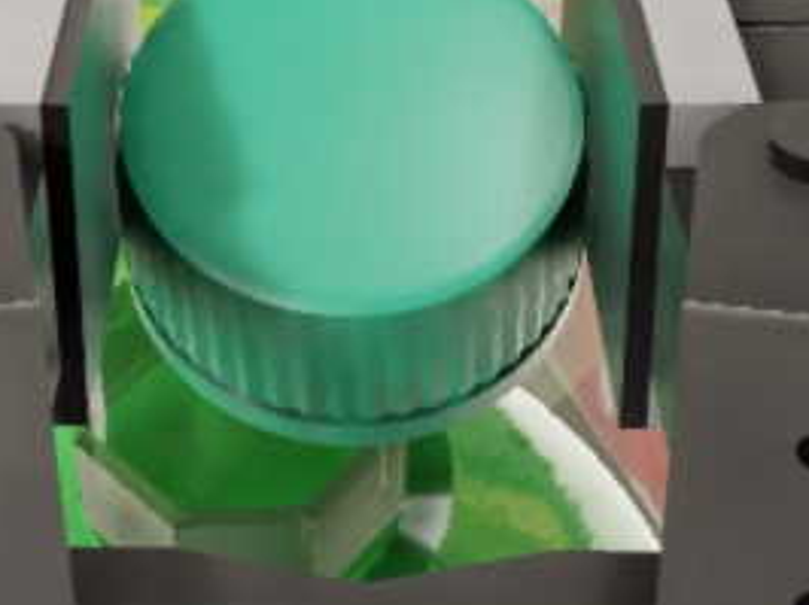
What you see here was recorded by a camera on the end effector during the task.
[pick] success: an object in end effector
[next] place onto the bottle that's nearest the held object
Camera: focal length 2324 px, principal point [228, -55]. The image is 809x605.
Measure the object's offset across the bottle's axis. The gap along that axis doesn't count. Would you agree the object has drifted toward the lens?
No
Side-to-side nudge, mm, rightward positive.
-8.3 mm
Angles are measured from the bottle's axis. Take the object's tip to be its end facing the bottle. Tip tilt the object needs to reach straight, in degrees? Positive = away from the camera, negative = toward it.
-3°
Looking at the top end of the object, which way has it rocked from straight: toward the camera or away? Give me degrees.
Toward the camera, 3°
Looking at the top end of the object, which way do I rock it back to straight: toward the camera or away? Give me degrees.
Away from the camera, 3°
